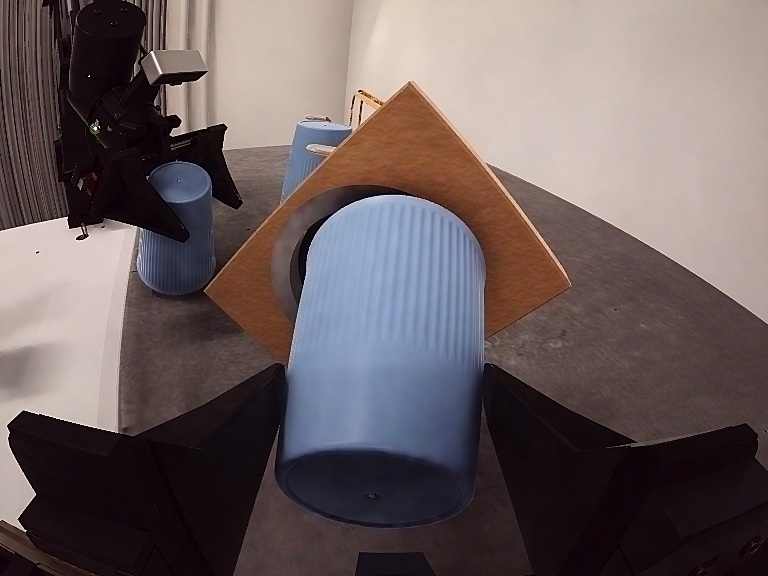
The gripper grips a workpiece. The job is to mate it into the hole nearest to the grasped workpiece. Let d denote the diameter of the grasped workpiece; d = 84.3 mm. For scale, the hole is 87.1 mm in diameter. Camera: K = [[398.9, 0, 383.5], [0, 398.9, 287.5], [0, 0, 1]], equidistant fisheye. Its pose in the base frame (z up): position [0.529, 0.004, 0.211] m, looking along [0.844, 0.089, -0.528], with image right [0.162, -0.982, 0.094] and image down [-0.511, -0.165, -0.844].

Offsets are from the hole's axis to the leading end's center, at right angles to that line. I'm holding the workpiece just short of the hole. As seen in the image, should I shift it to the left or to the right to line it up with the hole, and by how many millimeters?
To the left, 9.7 mm
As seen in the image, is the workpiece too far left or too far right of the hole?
Too far right
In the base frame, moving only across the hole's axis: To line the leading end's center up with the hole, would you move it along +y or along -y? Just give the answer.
+y
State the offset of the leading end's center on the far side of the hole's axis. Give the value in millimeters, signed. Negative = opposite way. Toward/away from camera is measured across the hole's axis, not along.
-15.9
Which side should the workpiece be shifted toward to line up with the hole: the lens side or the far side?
the far side
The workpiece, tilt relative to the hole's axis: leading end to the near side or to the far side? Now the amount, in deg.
near side, 4 degrees
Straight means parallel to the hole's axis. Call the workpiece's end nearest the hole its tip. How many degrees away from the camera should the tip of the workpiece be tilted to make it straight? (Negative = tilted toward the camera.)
4°
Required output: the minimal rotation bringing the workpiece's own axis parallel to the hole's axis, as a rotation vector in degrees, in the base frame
[0, 5, -5]
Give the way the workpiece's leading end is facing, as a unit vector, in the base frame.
[0.99, 0.09, 0.09]
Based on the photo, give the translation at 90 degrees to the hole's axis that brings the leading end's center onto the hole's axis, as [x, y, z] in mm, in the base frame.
[0.0, 12.4, -13.9]
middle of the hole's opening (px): [370, 289]
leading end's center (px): [395, 277]
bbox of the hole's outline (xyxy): [289, 207, 456, 354]
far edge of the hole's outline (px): [351, 350]
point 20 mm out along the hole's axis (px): [362, 311]
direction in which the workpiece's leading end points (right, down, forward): [0.08, -0.59, 0.80]
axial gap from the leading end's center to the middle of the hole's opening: 8.1 mm
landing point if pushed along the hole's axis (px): [397, 269]
